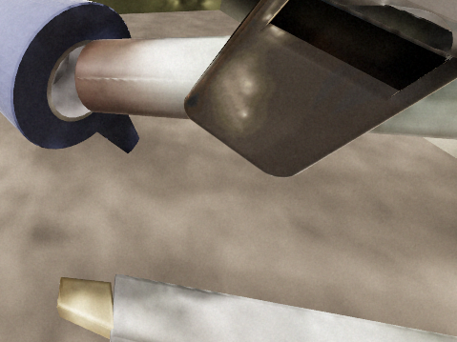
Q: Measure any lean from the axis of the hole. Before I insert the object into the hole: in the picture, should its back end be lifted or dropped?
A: Dropped
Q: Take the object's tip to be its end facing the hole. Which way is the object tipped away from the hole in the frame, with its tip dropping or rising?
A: dropping
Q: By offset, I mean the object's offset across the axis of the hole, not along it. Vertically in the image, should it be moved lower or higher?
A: Lower
